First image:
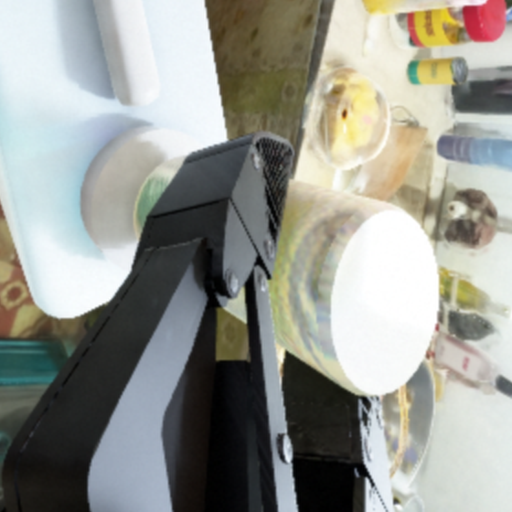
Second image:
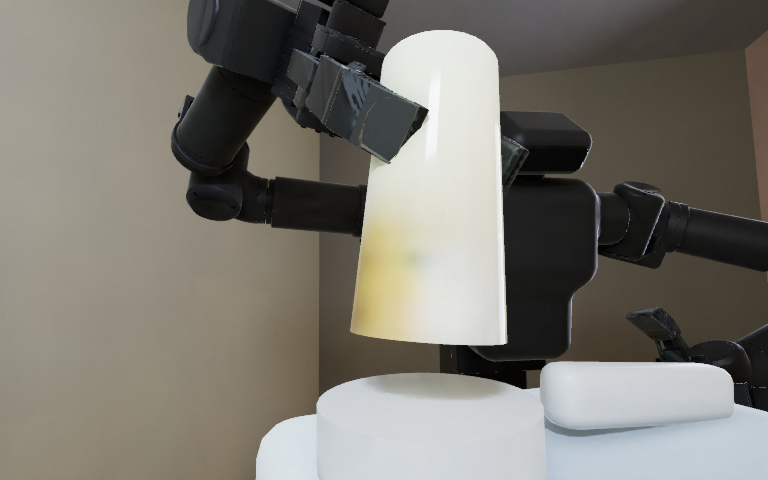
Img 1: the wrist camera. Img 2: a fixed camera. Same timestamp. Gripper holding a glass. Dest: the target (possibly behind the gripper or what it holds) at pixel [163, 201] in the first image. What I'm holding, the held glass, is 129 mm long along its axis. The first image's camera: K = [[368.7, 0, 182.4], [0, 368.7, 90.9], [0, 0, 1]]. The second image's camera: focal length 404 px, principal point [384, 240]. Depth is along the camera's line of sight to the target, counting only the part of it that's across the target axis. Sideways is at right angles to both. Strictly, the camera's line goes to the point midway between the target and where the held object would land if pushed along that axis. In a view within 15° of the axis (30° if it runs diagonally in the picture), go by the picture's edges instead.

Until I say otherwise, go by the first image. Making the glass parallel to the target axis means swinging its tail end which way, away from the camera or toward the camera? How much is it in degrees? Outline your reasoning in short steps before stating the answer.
If it were straight, the glass would be seen about 35° from end-on
It's seen about 31° from end-on
Its tail end leans 35 - 31 = 4° toward the camera, so its leading end points away from the camera
So: Away, 4 degrees
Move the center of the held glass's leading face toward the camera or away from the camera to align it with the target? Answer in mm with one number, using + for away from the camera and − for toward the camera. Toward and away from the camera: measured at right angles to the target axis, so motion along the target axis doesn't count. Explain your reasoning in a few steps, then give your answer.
The first image: leading end at [186, 211], target at [163, 201]
The second image: leading end at [427, 335], target at [427, 394]
Let g be the gap along the axis, d the offset away from the first image's camera, and s the offset downward in the first image
s ≈ -1.4 mm
In the first image it looks 15.3 mm out along the axis: 0.53 g + 0.85 d = 15.3
In the second image it looks 24.1 mm out along the axis: 0.96 g - 0.25 d + 0.09 s = 24.1
Solving: g = 25.7 mm, d = 1.9 mm
So: -1.9
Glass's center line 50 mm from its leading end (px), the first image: [234, 232]
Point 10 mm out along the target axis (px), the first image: [170, 205]
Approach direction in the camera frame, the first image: [-0.51, 0.00, 0.86]
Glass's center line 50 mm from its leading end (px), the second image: [432, 224]
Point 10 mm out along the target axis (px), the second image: [426, 370]
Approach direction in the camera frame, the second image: [0.01, 1.00, -0.09]
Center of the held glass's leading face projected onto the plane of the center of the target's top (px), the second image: [428, 395]
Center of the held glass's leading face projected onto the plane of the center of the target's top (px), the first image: [166, 200]
